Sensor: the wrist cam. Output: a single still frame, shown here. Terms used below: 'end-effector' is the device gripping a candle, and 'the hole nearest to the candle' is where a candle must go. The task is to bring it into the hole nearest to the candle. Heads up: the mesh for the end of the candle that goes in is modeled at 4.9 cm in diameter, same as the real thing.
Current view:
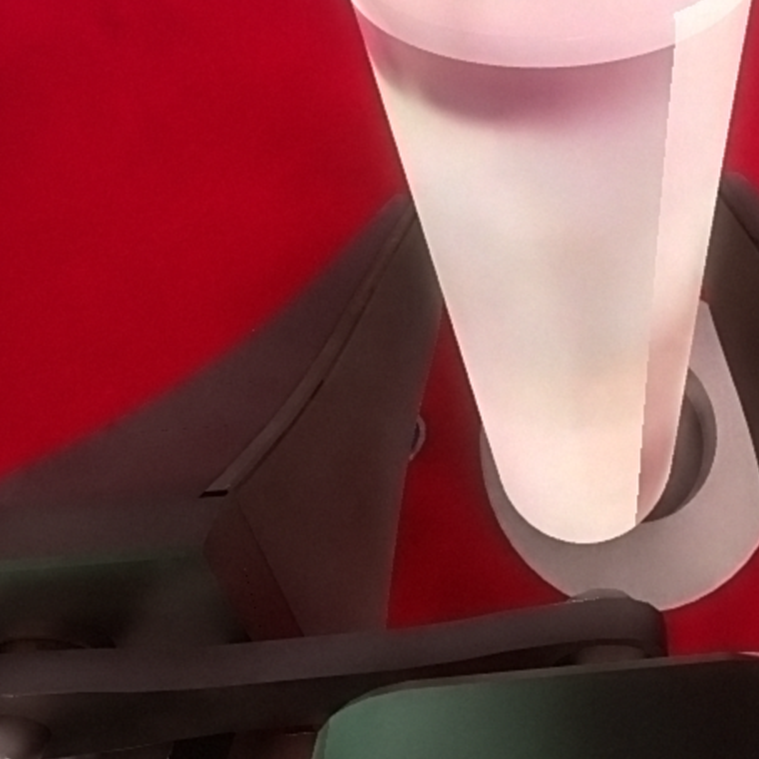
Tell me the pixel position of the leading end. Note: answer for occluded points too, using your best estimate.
(584, 447)
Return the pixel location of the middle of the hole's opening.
(633, 426)
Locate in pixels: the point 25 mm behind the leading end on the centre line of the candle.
(582, 408)
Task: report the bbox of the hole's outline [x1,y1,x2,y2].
[550, 342, 716, 523]
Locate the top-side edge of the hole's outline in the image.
(631, 341)
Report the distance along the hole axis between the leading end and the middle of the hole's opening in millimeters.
Hard to tell when looking along the axis: about 0 to 12 mm. A side view would help.
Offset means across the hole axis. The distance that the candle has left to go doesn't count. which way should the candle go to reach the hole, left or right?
right
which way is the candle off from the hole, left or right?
left
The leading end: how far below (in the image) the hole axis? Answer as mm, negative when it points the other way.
7
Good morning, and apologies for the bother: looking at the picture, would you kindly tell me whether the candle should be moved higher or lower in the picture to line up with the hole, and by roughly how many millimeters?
Higher, by 7 mm
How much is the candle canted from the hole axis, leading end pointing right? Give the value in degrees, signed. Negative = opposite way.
1
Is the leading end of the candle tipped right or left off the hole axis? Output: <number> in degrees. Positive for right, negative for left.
1
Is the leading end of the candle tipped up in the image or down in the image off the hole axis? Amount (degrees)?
14 degrees down
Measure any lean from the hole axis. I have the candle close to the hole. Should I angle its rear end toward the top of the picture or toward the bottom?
Bottom
